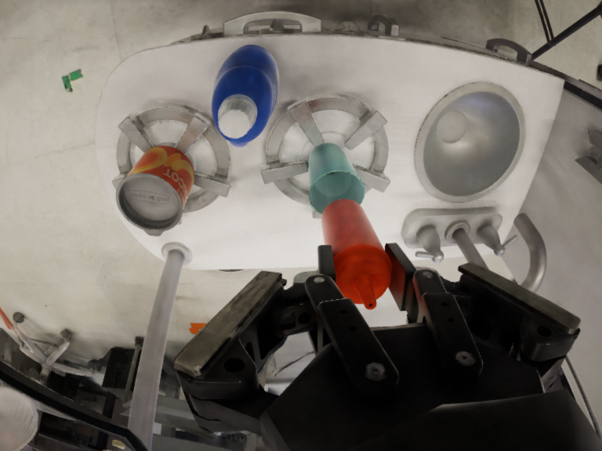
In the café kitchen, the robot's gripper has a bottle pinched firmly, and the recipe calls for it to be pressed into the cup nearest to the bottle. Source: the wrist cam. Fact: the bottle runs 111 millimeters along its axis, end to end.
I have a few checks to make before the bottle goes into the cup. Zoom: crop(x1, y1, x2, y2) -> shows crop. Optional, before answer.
crop(220, 140, 500, 420)
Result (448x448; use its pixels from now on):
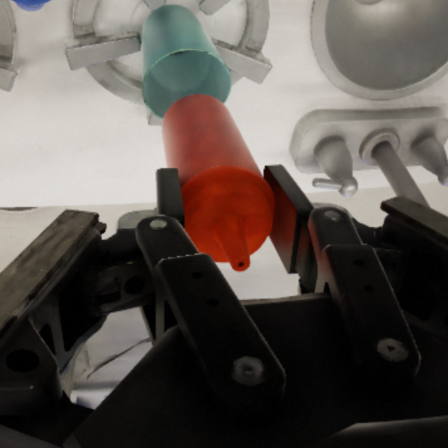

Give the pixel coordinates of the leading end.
[197, 127]

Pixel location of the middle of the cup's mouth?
[187, 87]

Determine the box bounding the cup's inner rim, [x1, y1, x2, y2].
[143, 50, 229, 121]

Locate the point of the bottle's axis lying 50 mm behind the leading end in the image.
[211, 172]

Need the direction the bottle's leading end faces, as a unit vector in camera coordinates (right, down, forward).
[0.01, -0.36, 0.93]

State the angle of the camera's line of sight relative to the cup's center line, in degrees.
35°

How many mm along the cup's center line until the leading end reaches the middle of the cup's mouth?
34.4 mm

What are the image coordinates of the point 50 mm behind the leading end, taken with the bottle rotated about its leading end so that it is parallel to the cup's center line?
[217, 203]

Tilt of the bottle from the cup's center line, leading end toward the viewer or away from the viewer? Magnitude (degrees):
Away, 19°

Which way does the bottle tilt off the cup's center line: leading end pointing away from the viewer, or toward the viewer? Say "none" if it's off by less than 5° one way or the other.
Away
